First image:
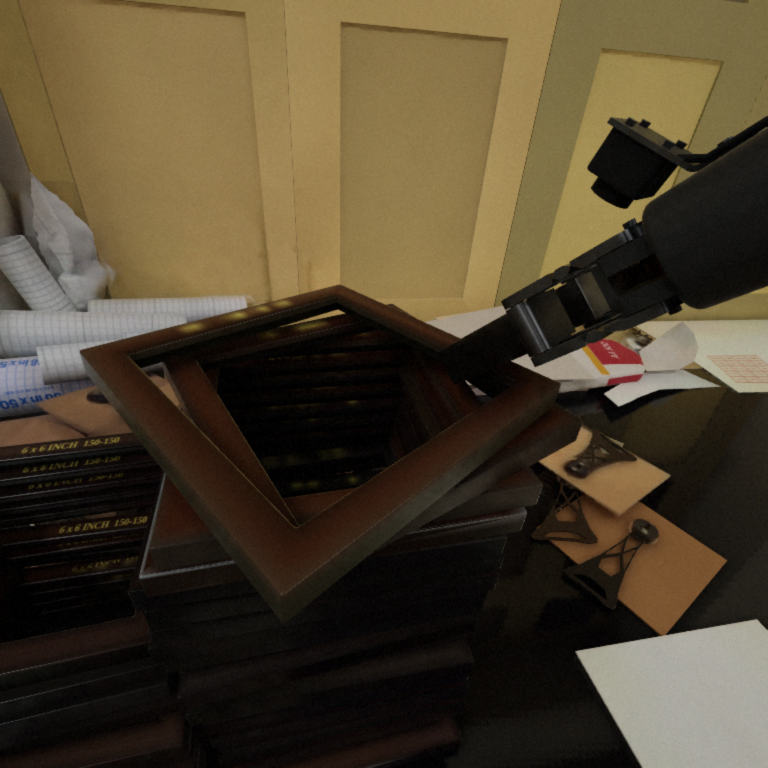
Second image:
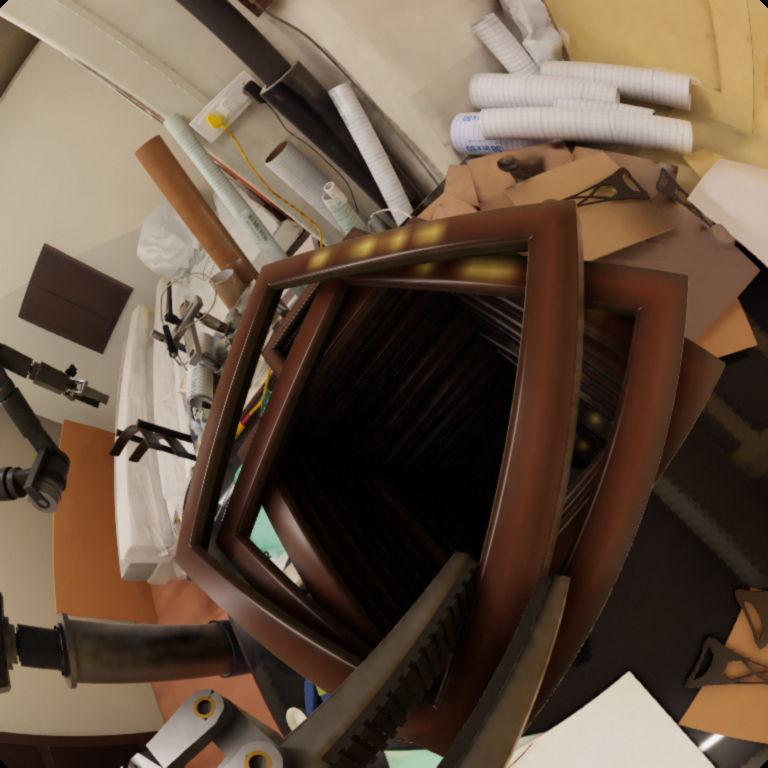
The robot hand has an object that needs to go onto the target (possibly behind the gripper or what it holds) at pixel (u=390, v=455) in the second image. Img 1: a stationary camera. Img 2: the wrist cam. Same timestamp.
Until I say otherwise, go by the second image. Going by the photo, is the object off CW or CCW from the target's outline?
It's off 11° CCW.
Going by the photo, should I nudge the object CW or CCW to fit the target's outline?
Nudge it 11° CW.
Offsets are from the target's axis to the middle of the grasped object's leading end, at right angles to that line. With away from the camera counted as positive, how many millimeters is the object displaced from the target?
22.8 mm
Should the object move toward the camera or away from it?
toward
